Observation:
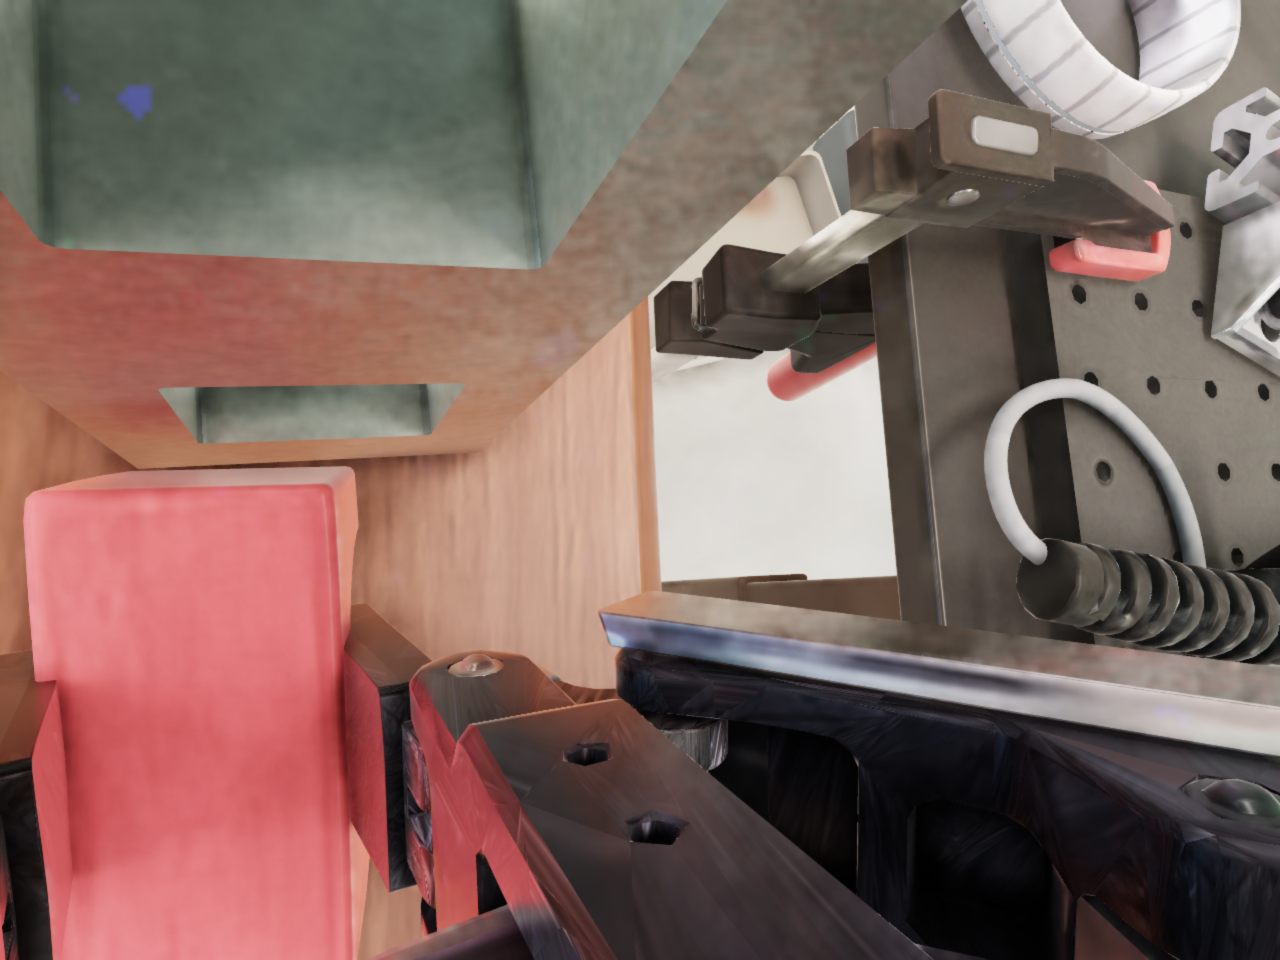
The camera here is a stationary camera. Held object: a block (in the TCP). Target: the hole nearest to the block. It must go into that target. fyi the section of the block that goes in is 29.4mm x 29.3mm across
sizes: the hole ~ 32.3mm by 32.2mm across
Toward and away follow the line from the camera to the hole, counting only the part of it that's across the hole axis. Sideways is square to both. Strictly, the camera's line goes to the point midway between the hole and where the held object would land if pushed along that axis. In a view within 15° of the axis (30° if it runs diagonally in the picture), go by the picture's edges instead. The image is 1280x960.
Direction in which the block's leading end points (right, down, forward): [-0.01, -1.00, -0.09]
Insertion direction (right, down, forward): [-0.11, -0.99, 0.11]
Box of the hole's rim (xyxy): [154, 383, 466, 444]
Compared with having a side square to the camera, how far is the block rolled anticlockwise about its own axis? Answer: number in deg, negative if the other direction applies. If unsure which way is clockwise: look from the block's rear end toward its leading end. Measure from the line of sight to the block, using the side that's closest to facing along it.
14
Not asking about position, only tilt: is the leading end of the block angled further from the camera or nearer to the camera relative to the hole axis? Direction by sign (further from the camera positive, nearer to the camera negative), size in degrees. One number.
-13
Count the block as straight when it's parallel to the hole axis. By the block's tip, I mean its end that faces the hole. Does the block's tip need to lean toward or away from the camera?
It needs to lean away from the camera.
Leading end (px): [218, 474]
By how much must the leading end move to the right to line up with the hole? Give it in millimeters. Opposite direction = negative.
12.1
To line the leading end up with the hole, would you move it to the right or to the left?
Right
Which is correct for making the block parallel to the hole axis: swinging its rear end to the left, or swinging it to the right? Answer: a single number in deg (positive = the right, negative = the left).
1
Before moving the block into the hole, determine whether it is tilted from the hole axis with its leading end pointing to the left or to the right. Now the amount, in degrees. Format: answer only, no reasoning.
1 degree right
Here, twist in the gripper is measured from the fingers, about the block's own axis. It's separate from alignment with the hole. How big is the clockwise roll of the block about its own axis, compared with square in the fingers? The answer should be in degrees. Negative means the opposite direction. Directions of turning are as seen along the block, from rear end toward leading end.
-17
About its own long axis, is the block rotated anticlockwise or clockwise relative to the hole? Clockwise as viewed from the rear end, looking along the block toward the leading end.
Anticlockwise
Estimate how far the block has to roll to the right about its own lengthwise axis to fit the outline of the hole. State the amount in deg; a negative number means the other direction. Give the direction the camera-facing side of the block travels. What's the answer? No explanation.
8
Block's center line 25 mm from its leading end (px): [229, 675]
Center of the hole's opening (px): [321, 416]
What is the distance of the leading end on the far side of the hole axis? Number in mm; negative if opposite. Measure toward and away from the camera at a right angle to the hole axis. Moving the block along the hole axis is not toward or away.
-1.9
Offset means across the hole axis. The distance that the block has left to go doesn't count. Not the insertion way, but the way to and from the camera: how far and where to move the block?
1.9 mm farther from the camera
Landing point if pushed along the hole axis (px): [215, 414]
